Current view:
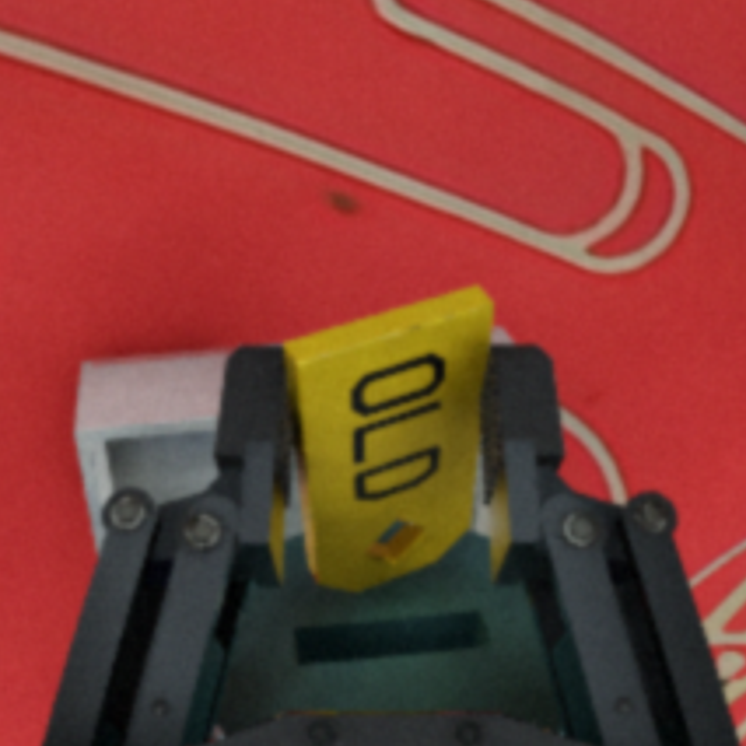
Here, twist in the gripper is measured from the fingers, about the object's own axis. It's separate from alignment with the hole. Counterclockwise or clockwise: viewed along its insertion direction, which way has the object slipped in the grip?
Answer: It has slipped counterclockwise in the grip.

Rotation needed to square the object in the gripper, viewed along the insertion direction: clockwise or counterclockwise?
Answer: Clockwise

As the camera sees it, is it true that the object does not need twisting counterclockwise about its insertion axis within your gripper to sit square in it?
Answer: Yes

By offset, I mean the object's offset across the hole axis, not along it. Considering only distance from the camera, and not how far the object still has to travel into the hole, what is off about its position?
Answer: It is too far from the camera

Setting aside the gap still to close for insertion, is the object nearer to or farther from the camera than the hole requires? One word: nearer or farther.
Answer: farther

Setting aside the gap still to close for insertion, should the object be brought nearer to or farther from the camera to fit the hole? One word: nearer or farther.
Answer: nearer

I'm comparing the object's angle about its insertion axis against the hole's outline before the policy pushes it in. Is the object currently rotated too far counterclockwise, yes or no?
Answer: Yes.

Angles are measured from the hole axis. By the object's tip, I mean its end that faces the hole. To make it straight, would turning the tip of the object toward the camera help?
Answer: Yes
